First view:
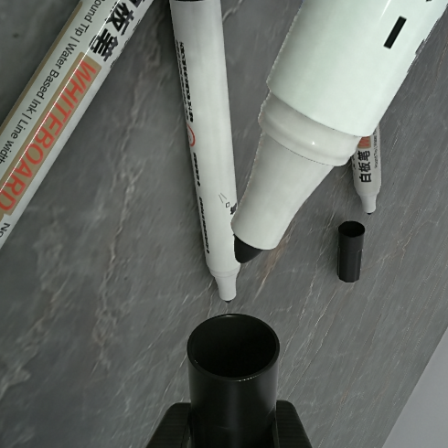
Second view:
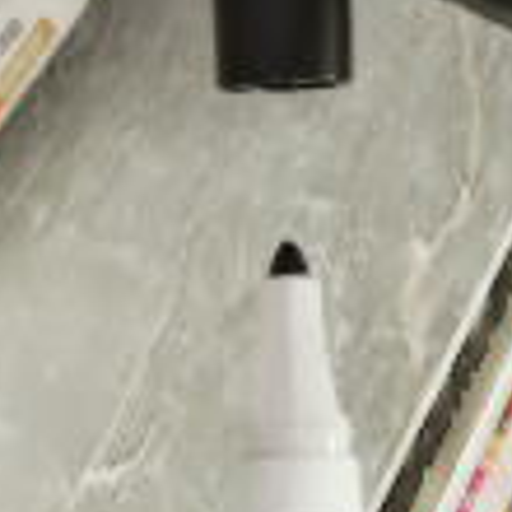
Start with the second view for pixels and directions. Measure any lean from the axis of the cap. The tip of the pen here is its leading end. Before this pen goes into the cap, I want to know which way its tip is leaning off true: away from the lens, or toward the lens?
Away from the lens

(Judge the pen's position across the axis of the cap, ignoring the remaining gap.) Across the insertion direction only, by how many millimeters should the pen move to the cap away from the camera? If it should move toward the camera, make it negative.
+0.8 mm

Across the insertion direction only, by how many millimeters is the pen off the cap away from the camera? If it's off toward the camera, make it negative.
-0.8 mm

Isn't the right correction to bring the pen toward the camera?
No
